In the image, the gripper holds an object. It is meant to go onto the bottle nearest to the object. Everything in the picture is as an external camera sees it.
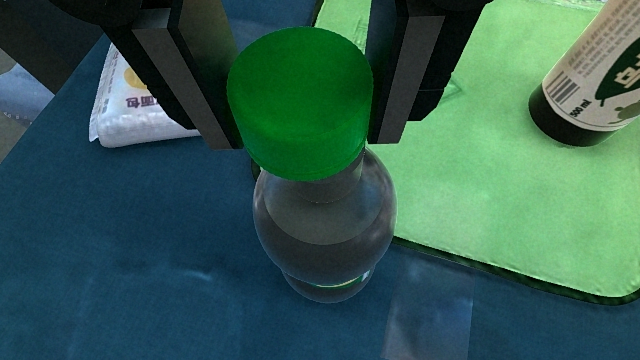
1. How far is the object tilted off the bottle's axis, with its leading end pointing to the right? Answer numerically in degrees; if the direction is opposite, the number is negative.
0
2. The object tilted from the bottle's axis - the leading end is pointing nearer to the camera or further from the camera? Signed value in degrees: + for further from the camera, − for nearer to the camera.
-1
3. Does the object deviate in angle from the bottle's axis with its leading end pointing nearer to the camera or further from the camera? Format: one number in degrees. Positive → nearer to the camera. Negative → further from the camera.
1
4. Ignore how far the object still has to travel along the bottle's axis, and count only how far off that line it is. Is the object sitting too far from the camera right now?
No
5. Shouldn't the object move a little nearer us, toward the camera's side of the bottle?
No
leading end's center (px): (305, 126)
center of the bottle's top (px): (320, 142)
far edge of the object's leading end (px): (300, 77)
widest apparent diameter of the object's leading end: 125 px
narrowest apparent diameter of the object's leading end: 104 px
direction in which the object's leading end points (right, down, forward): [0.03, 0.43, 0.90]
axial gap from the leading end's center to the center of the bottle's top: 15 mm
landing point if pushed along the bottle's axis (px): (308, 154)
